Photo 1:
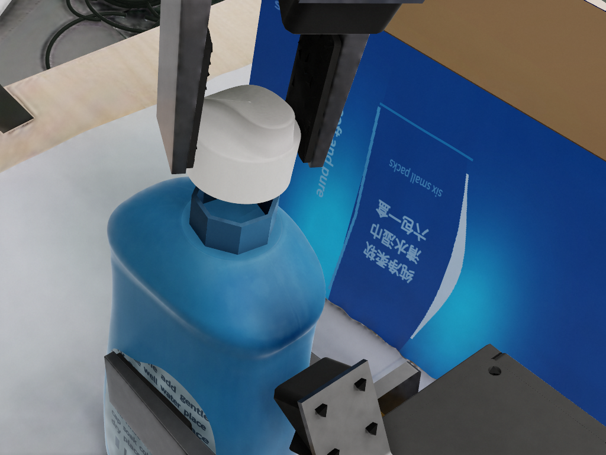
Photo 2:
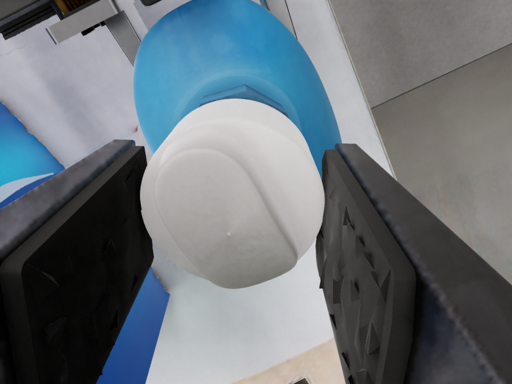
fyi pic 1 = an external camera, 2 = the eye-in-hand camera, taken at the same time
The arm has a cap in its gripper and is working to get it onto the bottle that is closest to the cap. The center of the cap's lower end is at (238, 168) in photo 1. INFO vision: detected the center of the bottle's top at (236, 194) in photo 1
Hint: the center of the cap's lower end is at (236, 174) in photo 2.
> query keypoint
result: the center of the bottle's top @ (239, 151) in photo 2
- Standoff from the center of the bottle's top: 7.8 mm

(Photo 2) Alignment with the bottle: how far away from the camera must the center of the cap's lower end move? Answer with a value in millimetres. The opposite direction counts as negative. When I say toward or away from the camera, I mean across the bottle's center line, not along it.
-2.7

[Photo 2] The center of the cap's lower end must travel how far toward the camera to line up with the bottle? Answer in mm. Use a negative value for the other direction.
2.7
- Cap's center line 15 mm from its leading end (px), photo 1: (245, 128)
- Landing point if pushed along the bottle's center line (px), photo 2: (236, 163)

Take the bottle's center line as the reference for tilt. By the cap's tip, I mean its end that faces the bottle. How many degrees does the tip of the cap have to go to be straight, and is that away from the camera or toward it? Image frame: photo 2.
4°, away from the camera

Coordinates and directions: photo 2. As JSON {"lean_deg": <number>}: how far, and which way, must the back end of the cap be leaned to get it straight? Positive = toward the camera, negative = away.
{"lean_deg": 4}
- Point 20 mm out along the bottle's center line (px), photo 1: (242, 144)
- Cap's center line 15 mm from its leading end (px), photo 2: (232, 206)
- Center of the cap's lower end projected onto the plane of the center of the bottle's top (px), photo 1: (236, 187)

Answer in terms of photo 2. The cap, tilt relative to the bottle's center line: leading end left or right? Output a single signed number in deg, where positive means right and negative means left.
3

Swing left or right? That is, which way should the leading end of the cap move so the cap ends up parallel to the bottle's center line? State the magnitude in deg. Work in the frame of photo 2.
3° left

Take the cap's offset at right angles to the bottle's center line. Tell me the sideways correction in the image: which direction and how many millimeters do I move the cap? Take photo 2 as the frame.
Right, 0.6 mm
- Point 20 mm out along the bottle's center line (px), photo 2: (240, 181)

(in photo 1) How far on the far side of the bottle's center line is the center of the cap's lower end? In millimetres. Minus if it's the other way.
2.8
